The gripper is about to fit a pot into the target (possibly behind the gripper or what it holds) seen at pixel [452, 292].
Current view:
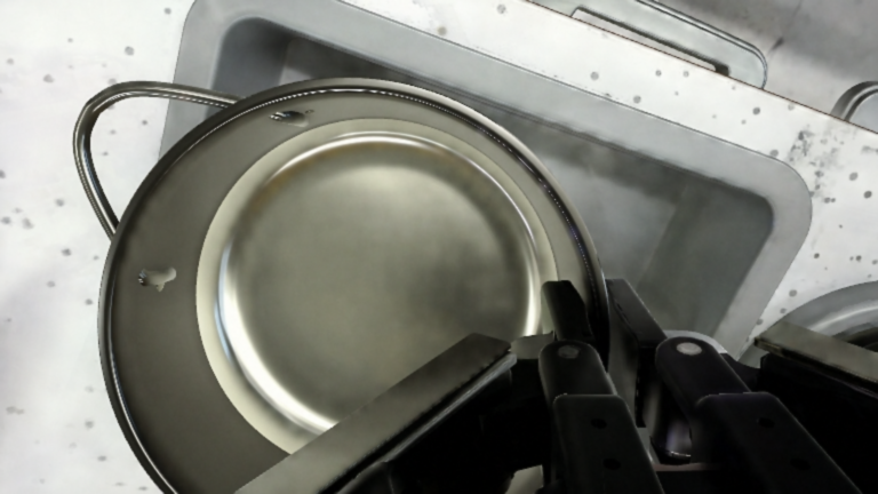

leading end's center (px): x=382, y=294
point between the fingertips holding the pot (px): x=585, y=309
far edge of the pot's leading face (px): x=373, y=436
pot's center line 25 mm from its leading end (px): x=372, y=311
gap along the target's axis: 39.7 mm
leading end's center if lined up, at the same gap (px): x=455, y=338
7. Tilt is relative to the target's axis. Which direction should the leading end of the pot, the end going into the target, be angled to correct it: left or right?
left
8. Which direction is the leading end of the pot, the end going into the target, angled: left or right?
right
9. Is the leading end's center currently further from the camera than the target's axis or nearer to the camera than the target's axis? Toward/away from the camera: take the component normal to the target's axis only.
nearer
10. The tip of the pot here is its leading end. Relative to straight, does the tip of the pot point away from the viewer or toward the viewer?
away
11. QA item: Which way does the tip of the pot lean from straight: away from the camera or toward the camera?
The tip leans 13.3° away from the camera.
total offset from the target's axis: 30.7 mm
